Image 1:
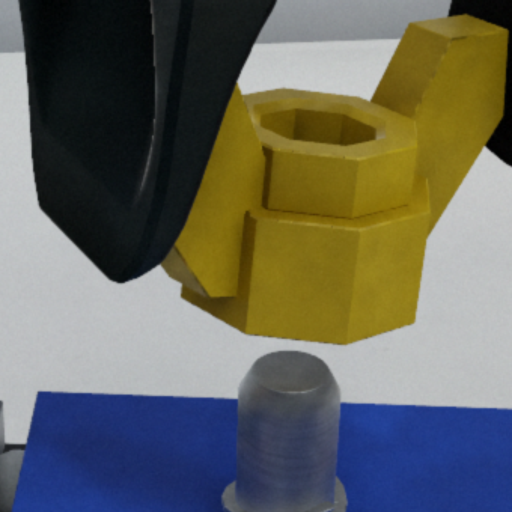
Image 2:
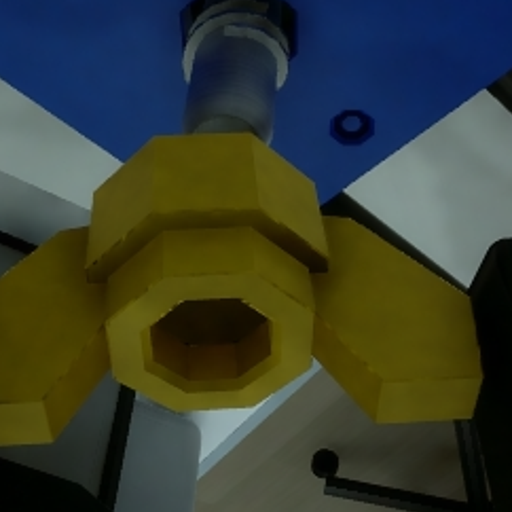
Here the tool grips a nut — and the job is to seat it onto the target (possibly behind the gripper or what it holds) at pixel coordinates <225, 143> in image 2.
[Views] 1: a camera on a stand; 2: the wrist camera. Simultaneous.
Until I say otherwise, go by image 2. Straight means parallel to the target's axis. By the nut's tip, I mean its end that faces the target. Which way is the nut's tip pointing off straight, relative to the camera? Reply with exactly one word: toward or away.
away

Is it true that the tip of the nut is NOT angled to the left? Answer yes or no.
no

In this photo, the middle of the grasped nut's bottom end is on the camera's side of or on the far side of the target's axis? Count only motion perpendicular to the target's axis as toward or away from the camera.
far side
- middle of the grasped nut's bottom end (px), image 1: (299, 294)
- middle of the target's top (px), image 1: (290, 370)
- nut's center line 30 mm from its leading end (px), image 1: (321, 100)
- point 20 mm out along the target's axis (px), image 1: (295, 257)
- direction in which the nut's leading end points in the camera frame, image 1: [-0.13, 0.90, 0.43]
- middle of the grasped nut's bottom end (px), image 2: (206, 219)
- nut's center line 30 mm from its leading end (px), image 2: (213, 364)
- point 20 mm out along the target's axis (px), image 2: (214, 224)
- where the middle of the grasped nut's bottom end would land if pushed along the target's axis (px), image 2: (214, 157)
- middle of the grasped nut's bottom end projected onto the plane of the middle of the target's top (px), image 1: (295, 383)
